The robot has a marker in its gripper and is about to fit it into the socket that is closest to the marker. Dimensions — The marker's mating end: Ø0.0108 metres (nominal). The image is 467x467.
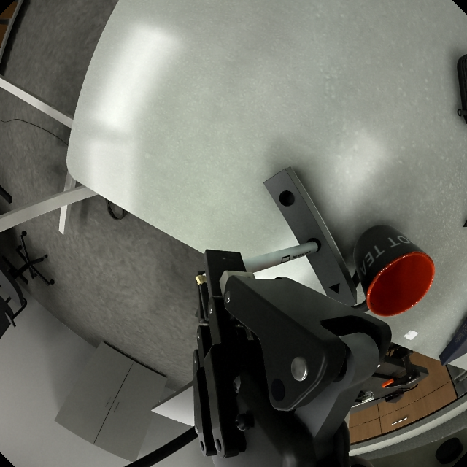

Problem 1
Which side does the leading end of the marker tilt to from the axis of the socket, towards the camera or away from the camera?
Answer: Away
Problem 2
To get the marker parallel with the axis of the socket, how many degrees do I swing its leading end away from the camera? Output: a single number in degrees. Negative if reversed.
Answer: -2
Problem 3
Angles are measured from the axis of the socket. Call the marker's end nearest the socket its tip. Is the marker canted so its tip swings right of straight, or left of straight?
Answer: Right
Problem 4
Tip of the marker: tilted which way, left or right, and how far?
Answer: 23° to the right
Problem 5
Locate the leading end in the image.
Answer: (313, 246)
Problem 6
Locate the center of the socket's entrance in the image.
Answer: (313, 245)
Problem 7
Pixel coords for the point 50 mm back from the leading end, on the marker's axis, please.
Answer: (282, 256)
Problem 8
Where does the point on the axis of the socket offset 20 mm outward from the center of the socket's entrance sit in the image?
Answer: (310, 253)
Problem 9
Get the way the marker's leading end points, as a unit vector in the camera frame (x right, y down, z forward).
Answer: [0.76, -0.11, 0.64]
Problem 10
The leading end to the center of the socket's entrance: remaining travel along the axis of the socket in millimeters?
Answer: Can't tell exactly from this far: about 0 to 21 mm. A closer look would settle it.
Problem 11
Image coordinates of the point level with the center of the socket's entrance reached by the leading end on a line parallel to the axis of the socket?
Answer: (314, 245)
